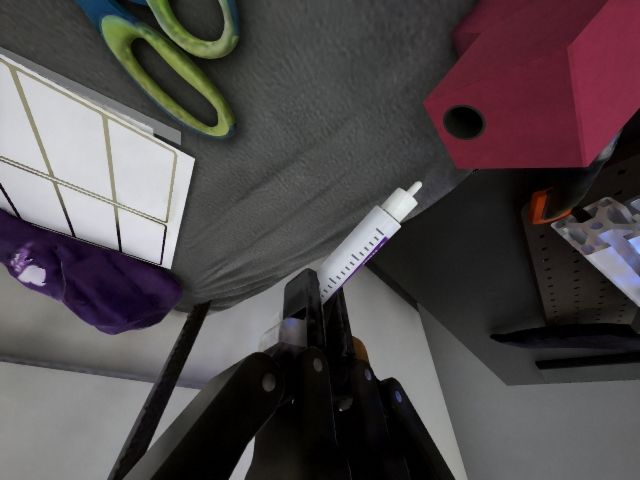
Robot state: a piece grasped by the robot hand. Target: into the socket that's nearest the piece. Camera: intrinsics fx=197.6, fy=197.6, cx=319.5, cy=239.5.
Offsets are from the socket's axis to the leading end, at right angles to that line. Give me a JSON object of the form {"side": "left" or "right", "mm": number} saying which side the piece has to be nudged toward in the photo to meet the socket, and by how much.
{"side": "left", "mm": 2.6}

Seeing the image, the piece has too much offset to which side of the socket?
The right

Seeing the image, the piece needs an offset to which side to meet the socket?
The left

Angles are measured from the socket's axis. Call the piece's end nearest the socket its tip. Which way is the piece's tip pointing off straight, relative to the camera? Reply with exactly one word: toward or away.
toward

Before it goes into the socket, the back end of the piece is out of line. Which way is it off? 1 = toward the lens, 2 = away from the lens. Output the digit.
2

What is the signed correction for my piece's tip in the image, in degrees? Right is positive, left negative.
-3°

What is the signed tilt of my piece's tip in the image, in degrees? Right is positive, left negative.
3°
